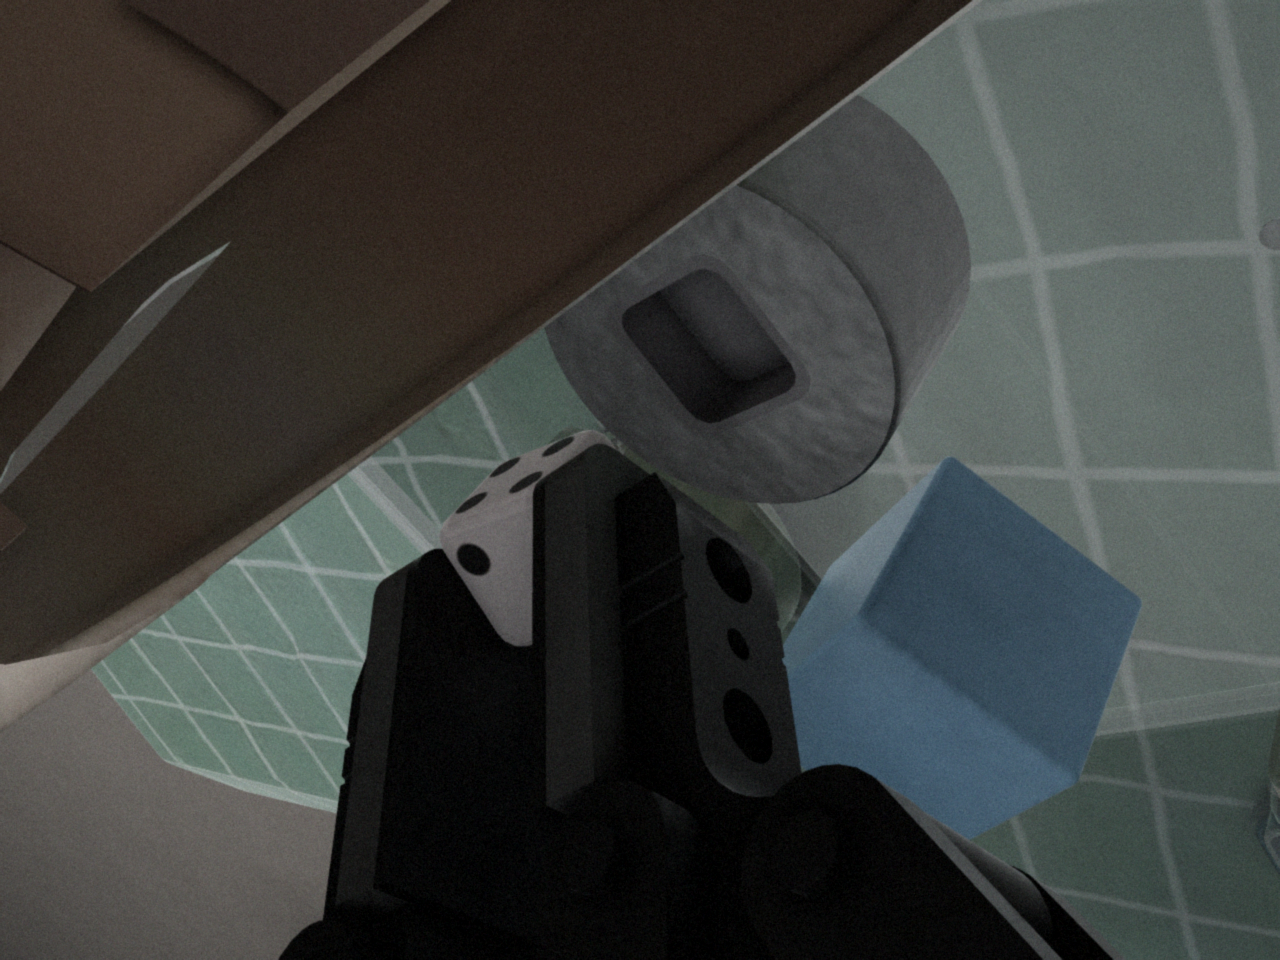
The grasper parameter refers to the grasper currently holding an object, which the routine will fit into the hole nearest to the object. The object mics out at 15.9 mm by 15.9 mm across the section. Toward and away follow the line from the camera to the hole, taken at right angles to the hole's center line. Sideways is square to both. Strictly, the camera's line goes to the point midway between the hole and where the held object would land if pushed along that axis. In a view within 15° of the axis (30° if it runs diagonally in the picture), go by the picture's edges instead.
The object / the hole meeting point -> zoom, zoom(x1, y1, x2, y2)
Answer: zoom(340, 180, 990, 830)
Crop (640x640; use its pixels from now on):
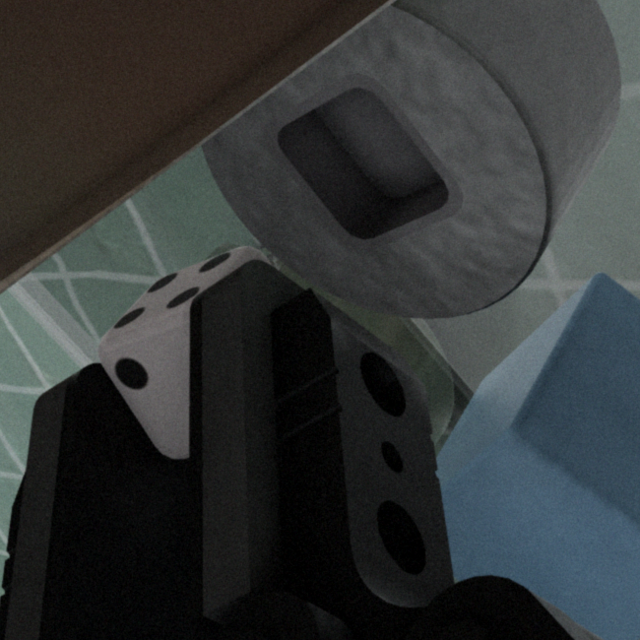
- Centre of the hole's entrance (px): (361, 166)
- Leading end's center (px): (242, 314)
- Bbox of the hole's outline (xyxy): [268, 79, 458, 245]
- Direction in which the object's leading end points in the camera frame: [0.38, -0.49, 0.79]
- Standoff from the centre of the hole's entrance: 0.0309 m
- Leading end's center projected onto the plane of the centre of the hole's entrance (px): (367, 158)
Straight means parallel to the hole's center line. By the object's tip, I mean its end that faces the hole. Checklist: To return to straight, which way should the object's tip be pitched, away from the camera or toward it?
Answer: The tip should be pitched 13° toward the camera.
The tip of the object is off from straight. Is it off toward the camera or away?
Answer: away
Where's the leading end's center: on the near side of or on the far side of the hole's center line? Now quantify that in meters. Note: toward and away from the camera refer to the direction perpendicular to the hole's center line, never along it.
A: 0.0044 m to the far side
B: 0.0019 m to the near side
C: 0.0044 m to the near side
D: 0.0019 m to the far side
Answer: B
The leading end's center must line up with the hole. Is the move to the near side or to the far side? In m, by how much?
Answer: Far side, 0.0019 m
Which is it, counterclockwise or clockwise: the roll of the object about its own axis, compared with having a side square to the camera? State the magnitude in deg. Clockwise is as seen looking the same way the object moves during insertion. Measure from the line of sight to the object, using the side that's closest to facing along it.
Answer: Clockwise, 25°
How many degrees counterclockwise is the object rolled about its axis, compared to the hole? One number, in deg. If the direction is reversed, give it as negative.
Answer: -7
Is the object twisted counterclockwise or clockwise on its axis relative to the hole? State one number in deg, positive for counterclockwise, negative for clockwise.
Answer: -7
